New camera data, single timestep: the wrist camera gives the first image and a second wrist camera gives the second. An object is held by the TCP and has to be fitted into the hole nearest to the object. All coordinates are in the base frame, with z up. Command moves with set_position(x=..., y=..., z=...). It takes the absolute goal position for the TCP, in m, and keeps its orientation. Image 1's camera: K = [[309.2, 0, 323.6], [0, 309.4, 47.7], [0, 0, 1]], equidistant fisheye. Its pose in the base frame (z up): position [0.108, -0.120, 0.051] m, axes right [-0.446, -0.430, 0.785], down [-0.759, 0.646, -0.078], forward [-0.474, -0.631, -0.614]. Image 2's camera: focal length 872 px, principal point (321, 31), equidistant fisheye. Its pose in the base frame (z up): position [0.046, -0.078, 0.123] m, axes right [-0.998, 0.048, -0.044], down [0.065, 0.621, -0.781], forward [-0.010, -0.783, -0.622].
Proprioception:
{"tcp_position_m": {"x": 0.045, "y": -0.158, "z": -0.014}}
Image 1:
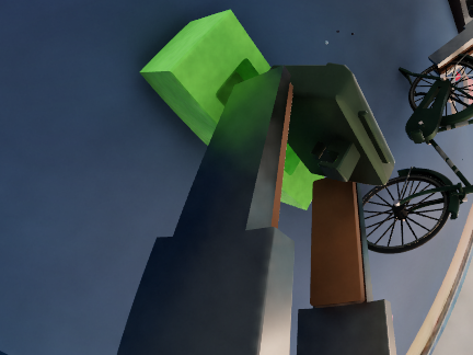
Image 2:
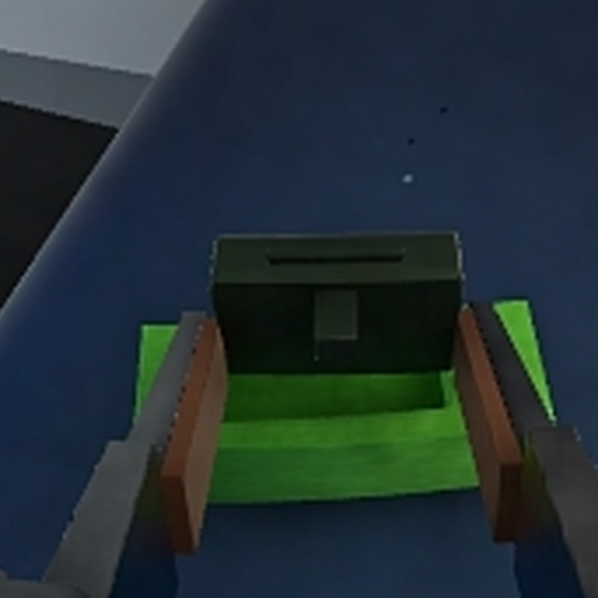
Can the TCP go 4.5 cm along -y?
set_position(x=0.045, y=-0.203, z=-0.014)
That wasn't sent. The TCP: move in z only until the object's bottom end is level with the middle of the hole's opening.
set_position(x=0.045, y=-0.158, z=-0.023)
